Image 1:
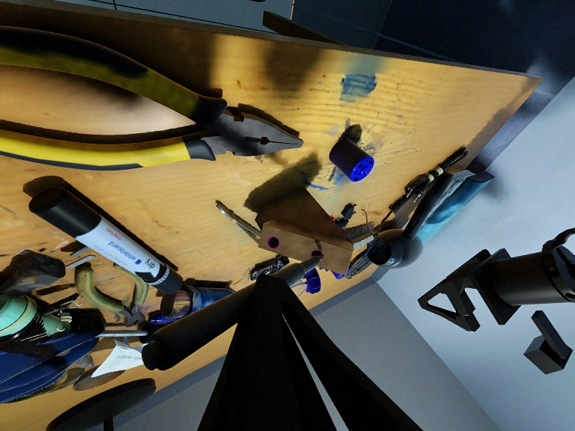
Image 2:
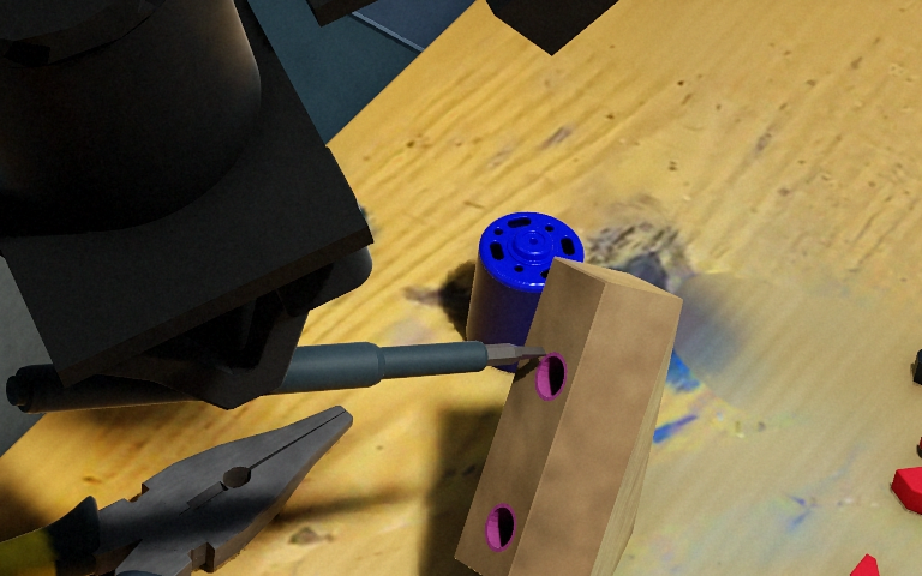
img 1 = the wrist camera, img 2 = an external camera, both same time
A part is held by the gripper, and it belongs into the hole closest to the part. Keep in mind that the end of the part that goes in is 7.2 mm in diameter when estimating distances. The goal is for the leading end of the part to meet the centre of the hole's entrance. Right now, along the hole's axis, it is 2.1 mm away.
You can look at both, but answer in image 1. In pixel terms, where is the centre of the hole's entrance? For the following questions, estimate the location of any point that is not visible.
[316, 256]
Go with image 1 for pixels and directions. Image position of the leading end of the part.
[323, 256]
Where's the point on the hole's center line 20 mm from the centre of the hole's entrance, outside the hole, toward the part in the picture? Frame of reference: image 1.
[313, 264]
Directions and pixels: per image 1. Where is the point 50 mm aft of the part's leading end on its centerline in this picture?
[295, 272]
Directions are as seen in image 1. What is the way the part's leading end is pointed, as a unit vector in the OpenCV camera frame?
[0.47, -0.03, 0.88]
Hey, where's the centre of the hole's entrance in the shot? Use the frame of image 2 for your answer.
[550, 376]
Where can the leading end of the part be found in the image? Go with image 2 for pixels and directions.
[544, 351]
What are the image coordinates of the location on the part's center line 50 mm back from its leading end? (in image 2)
[358, 365]
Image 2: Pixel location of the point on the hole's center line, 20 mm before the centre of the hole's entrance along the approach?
[484, 362]
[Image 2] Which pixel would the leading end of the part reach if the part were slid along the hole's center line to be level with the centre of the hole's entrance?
[551, 352]
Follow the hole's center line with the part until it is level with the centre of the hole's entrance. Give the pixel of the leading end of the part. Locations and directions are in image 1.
[323, 255]
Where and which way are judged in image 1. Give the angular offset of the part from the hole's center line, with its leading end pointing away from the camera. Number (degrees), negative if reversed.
0
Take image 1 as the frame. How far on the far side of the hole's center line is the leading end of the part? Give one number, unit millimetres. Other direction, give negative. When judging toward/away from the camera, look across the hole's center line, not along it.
-3
